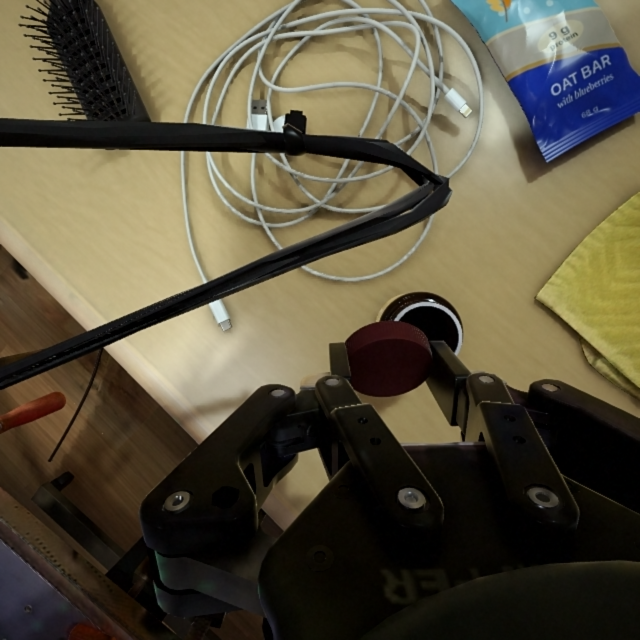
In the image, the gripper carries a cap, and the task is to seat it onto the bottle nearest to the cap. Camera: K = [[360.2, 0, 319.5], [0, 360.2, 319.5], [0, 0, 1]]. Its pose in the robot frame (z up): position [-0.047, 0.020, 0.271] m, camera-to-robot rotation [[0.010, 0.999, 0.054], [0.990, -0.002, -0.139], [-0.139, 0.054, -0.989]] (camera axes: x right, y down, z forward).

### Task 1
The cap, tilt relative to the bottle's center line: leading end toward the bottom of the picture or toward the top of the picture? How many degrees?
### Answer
Up, 38 degrees
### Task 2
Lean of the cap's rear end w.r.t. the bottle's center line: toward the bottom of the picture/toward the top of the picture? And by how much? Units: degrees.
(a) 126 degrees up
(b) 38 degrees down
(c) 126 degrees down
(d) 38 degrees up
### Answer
b
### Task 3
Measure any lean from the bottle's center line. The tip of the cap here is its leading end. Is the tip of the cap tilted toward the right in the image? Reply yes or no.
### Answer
no
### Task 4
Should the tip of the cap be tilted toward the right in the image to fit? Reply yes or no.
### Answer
yes
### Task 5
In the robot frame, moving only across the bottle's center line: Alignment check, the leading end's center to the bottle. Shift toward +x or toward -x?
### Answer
-x
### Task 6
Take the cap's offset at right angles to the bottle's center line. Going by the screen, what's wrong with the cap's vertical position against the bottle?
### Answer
It's low
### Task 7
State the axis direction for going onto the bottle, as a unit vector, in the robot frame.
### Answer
[0.00, 0.00, -1.00]
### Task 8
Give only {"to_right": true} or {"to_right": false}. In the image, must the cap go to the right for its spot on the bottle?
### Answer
{"to_right": true}
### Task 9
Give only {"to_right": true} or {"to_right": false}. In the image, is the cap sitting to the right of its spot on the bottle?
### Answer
{"to_right": false}
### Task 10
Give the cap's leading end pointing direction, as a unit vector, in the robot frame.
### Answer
[-0.62, -0.11, -0.78]
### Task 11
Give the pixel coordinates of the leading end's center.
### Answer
(384, 353)
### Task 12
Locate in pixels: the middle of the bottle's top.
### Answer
(425, 337)
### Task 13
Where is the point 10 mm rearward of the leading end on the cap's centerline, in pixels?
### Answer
(387, 369)
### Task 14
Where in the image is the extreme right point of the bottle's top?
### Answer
(463, 338)
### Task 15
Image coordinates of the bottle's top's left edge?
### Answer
(389, 337)
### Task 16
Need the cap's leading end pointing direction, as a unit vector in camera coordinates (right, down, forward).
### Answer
[-0.01, -0.66, 0.75]
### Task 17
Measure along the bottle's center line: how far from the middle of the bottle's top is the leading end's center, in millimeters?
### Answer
Unclear when looking along the axis: about 10 to 30 mm. A side view would help.
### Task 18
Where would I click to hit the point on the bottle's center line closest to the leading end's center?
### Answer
(430, 340)
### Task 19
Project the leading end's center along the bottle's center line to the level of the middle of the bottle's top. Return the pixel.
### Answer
(383, 349)
